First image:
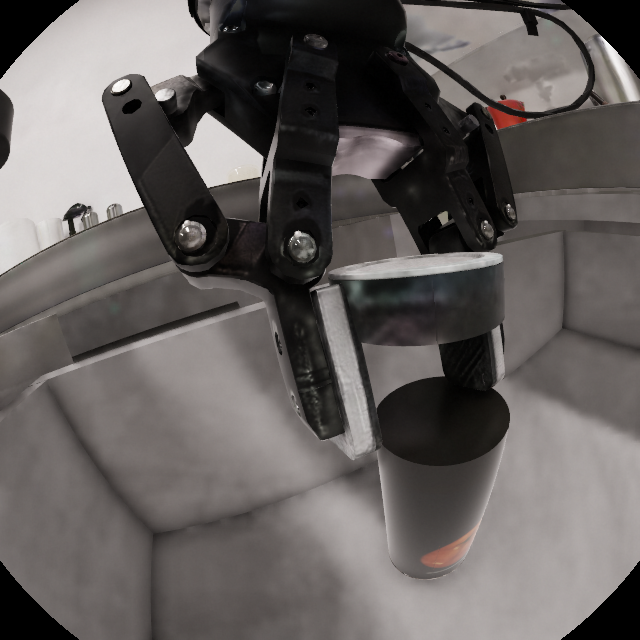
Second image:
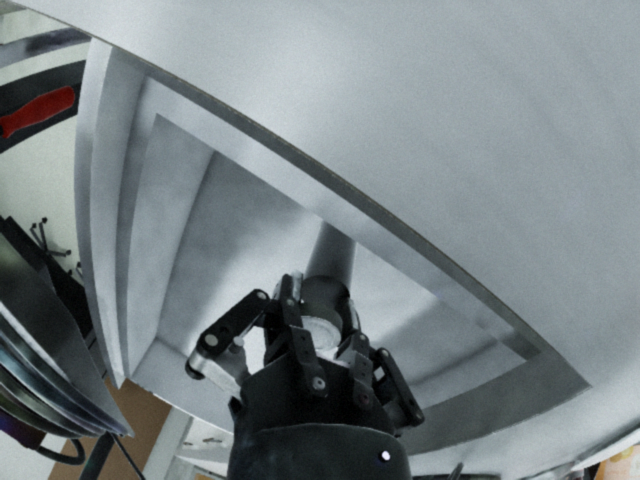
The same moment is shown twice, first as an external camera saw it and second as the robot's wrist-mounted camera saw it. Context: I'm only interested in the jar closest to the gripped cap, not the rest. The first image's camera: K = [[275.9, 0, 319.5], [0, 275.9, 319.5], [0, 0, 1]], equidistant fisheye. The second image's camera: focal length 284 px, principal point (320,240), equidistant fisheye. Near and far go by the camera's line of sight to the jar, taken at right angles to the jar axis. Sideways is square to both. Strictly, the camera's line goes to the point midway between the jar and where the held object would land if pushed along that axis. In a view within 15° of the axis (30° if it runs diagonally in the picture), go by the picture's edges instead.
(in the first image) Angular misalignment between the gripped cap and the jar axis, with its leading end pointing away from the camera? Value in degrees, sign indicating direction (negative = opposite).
-3.6
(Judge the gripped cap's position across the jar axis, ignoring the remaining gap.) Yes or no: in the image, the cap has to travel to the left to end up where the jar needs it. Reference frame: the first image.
No
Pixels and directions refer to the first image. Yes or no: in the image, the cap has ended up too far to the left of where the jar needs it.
Yes
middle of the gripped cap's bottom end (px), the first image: (420,314)
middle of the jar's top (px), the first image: (441,412)
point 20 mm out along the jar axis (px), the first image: (441,350)
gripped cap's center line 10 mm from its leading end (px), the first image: (416,272)
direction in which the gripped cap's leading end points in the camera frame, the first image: [0.17, 0.96, 0.23]
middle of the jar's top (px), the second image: (324,294)
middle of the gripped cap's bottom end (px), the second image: (313,321)
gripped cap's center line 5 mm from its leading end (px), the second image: (312,327)
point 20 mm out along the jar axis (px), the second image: (319,314)
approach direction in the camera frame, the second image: [0.18, -0.57, 0.80]
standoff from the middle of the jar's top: 30.3 mm
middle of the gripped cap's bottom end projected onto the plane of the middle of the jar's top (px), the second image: (320,290)
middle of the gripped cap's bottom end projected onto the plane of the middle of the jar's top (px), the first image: (425,416)
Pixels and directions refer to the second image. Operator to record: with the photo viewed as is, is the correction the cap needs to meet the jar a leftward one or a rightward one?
Rightward
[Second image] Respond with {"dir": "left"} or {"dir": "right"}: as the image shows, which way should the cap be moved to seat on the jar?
{"dir": "right"}
